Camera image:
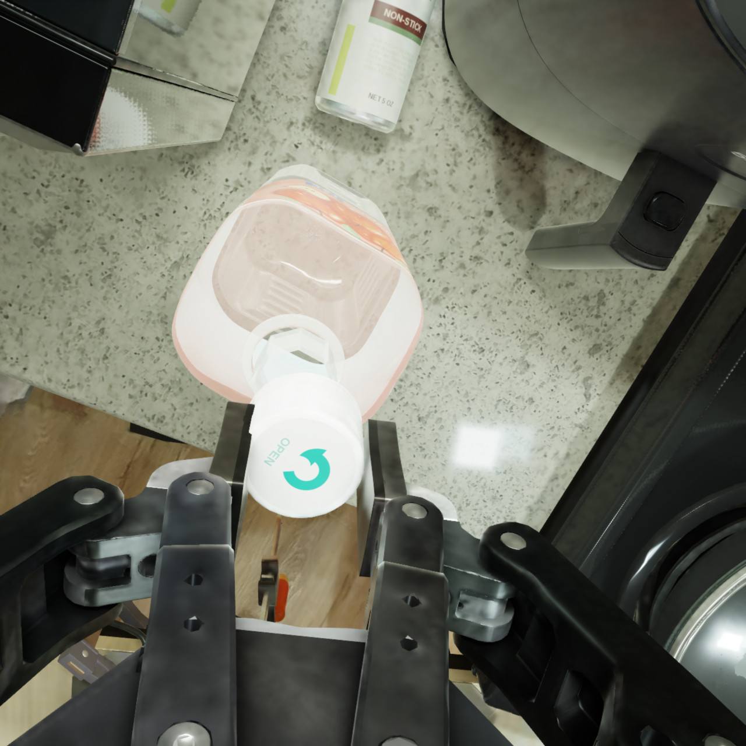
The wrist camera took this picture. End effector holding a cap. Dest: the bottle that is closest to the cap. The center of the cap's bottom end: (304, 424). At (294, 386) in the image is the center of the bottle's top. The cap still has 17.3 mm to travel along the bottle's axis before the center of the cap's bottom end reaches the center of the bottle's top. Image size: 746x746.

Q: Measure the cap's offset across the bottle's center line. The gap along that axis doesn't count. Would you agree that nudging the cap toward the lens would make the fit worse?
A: No
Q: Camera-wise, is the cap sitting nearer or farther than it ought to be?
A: farther
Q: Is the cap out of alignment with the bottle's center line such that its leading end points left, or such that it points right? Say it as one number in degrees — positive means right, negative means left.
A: 0
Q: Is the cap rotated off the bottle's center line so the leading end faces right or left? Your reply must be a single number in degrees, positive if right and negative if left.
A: 0
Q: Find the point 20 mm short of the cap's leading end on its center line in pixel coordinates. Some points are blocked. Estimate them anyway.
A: (301, 460)
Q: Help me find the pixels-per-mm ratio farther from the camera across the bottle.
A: 3.2
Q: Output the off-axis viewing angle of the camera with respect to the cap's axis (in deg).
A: 25°
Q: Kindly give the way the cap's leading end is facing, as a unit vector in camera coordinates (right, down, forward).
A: [-0.06, -0.36, 0.93]
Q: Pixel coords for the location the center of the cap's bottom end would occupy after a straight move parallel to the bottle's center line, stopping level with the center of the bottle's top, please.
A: (306, 399)
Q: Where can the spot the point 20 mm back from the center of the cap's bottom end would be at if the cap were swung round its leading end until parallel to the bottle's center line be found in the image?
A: (301, 459)
